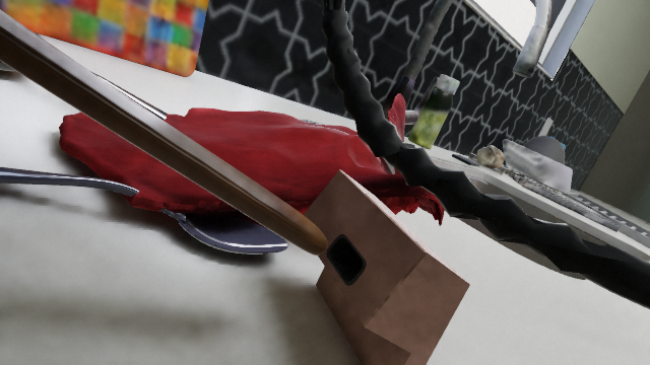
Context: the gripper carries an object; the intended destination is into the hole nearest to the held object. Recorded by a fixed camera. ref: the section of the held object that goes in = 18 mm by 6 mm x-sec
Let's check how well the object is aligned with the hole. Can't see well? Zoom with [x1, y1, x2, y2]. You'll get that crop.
[170, 120, 410, 360]
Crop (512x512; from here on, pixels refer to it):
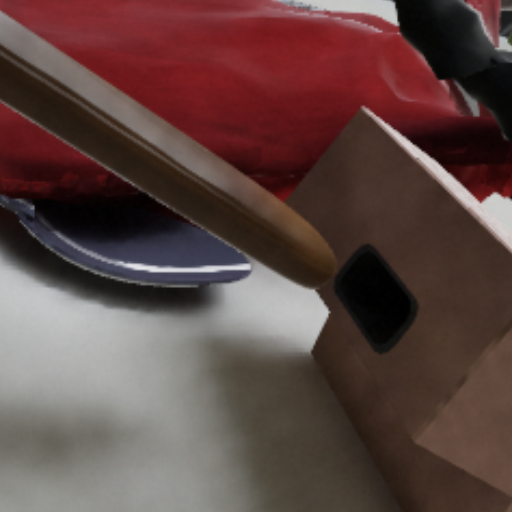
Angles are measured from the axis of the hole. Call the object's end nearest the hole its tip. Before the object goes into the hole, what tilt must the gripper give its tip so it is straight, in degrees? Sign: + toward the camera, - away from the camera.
+5°
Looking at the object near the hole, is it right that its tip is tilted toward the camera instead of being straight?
No
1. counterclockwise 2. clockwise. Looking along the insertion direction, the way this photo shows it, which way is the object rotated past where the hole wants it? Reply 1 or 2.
2
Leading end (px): (325, 266)
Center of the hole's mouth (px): (373, 295)
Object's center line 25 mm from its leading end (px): (212, 191)
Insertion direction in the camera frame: [0.70, 0.51, 0.49]
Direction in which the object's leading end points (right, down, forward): [0.66, 0.51, 0.55]
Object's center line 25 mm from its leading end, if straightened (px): (205, 190)
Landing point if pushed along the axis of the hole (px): (373, 297)
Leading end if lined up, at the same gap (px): (326, 265)
